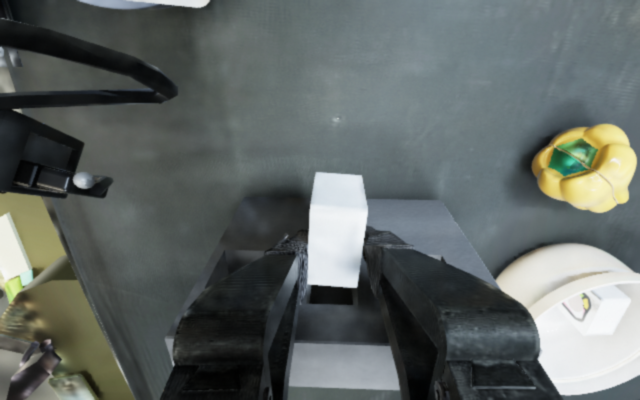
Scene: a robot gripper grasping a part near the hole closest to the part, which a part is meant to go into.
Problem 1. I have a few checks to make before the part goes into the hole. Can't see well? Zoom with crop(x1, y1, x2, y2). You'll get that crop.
crop(240, 160, 420, 340)
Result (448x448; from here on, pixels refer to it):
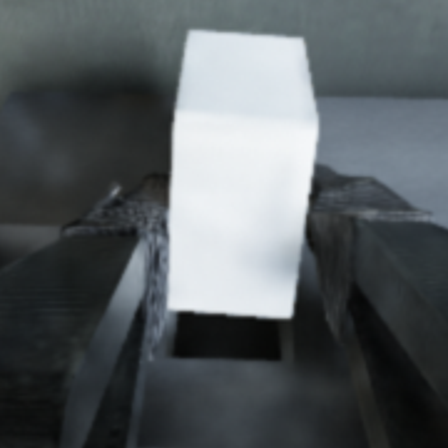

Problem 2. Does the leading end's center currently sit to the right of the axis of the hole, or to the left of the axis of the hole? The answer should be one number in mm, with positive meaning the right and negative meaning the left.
-0.1

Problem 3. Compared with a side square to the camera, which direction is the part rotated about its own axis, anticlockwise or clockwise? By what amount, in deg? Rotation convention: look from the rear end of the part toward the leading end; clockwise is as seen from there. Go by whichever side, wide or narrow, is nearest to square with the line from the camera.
anticlockwise, 2.3°

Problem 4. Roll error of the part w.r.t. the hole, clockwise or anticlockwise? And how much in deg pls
clockwise, 0.9°

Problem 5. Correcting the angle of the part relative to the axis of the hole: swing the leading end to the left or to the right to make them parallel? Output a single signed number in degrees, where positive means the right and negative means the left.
3.0

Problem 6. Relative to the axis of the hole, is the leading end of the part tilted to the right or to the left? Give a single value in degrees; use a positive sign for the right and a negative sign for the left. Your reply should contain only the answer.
-3.0

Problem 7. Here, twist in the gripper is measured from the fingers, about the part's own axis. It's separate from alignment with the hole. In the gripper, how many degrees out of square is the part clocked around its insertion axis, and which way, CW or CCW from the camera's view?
2.8° CW

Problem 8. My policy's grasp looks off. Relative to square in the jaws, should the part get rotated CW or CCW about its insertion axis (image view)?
CCW

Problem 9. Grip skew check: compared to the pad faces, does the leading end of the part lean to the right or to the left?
left

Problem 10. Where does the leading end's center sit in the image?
(229, 253)

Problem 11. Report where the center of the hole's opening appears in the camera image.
(229, 287)

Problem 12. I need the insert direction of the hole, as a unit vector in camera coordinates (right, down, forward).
[0.00, 0.89, 0.45]

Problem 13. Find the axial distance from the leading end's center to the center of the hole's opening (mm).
8.6 mm

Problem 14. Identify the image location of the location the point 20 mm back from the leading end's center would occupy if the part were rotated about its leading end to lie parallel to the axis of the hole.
(231, 164)

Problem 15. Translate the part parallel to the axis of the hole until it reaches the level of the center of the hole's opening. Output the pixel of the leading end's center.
(228, 287)
